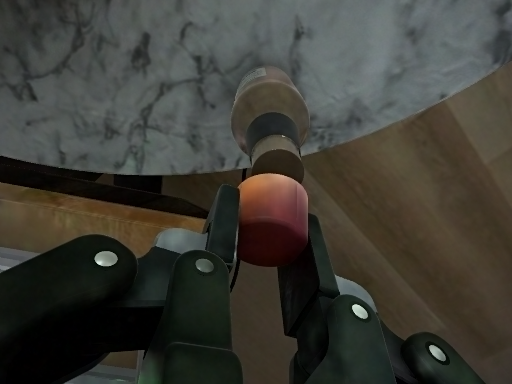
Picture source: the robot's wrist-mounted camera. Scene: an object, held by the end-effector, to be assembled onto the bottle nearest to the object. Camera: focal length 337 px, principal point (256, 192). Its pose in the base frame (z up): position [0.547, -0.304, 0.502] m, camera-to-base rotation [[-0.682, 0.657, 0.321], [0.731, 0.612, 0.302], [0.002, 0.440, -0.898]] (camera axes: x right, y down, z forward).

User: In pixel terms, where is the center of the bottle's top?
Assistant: (277, 174)
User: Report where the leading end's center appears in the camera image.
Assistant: (270, 200)
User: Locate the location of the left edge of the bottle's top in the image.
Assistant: (251, 177)
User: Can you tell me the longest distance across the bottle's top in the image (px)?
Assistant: 53 px
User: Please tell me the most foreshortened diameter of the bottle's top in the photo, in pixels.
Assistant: 48 px
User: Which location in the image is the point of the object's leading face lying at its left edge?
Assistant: (234, 200)
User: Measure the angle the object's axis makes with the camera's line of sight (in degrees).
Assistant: 47 degrees
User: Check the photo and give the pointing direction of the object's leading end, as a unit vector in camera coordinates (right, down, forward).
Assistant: [0.09, -0.71, 0.70]
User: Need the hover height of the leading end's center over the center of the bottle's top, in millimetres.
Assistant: 22 mm
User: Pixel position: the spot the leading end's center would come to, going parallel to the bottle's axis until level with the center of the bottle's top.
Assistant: (268, 174)
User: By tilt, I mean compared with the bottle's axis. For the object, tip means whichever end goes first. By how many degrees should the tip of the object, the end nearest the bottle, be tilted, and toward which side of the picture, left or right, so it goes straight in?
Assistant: 8° to the left
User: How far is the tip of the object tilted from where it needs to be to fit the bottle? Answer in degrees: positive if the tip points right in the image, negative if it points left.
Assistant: +8°
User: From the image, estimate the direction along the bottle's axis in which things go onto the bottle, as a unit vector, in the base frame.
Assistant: [0.00, 0.00, -1.00]
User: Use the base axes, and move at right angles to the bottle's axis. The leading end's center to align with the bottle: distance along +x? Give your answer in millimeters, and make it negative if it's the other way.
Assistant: -3
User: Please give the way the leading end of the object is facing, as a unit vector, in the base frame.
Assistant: [-0.31, -0.16, -0.94]
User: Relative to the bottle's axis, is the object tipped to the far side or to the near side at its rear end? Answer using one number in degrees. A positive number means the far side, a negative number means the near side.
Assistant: 19
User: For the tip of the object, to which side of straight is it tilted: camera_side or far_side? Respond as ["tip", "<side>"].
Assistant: ["tip", "camera_side"]
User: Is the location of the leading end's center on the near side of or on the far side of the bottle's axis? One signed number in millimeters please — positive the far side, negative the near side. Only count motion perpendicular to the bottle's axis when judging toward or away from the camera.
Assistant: -1
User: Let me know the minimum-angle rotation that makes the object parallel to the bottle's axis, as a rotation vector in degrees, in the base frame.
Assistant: [9, -18, 0]
